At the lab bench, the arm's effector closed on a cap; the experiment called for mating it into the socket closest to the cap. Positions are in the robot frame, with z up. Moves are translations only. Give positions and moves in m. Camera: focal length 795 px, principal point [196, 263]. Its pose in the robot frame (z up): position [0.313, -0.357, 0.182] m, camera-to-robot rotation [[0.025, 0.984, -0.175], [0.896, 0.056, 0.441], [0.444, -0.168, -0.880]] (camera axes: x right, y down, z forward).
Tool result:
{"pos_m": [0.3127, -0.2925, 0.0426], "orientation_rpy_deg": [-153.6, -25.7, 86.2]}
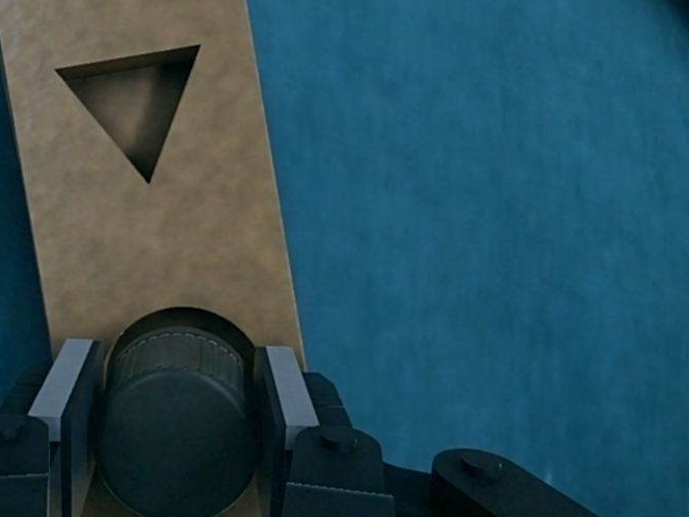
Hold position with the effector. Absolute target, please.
[0.3127, -0.2925, 0.0426]
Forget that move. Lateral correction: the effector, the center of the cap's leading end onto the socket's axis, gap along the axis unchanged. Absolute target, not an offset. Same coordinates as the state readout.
[0.3129, -0.2920, 0.0428]
